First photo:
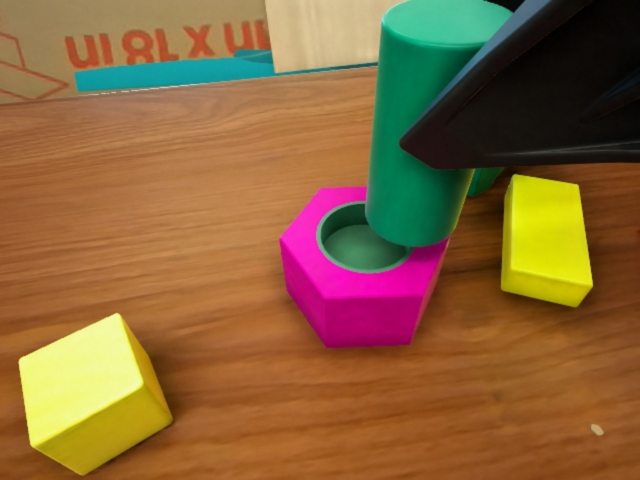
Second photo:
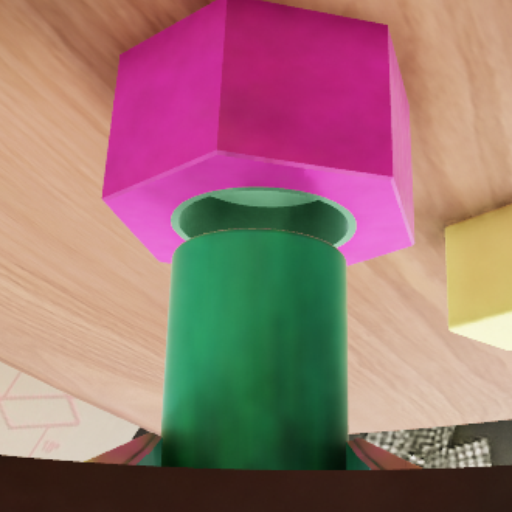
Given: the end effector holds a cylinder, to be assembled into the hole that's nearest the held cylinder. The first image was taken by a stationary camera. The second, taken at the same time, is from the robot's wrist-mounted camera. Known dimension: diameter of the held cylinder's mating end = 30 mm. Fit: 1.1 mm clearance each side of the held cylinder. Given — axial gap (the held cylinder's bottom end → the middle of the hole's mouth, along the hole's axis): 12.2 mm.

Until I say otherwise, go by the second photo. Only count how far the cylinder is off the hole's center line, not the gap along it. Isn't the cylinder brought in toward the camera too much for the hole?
Yes

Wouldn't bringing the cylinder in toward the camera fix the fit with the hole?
No
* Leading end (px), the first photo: (410, 214)
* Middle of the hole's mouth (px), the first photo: (365, 234)
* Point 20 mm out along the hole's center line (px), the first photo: (369, 191)
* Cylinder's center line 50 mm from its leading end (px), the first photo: (437, 64)
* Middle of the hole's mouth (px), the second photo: (263, 226)
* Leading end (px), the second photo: (259, 259)
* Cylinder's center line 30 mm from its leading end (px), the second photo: (253, 430)
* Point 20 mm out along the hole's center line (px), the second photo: (259, 327)
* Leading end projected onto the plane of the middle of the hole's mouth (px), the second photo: (261, 195)
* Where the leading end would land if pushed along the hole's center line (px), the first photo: (405, 239)
